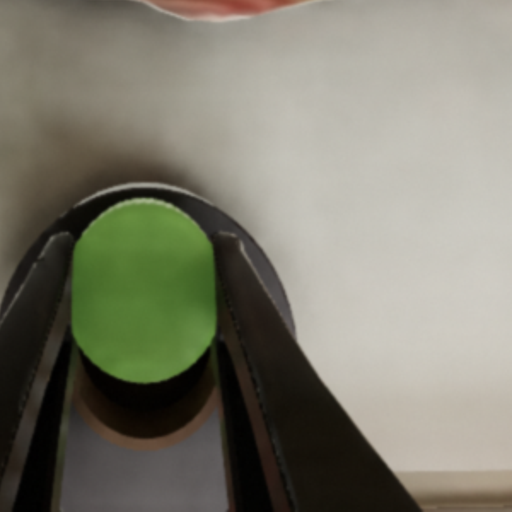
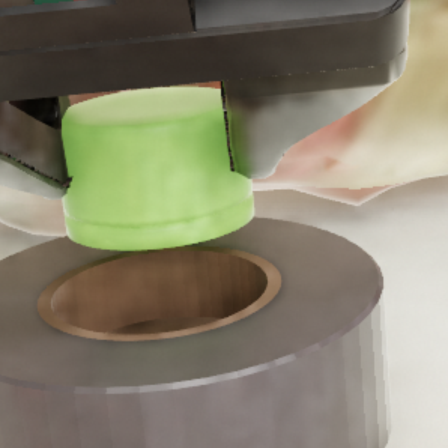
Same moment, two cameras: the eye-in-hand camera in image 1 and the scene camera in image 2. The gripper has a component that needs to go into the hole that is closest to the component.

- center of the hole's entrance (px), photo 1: x=145, y=349
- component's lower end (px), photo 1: x=143, y=271
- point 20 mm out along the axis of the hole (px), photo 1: x=146, y=392
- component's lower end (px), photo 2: x=161, y=223
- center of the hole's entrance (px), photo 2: x=159, y=289
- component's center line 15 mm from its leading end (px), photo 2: x=150, y=130
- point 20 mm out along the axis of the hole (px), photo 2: x=144, y=160
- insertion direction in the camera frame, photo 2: [0.09, 0.93, 0.35]
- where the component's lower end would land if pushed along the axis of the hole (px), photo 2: x=164, y=251
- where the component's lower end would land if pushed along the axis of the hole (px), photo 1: x=143, y=266
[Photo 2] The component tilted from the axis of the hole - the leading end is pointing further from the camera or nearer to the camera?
nearer
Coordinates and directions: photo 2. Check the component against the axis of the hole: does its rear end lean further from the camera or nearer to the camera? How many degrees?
further, 3°
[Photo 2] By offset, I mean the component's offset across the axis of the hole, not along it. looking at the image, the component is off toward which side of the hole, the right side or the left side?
the right side
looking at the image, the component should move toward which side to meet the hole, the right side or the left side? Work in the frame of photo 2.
the left side
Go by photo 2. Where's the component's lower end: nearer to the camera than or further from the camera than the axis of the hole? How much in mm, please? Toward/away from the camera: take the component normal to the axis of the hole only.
further, 16 mm
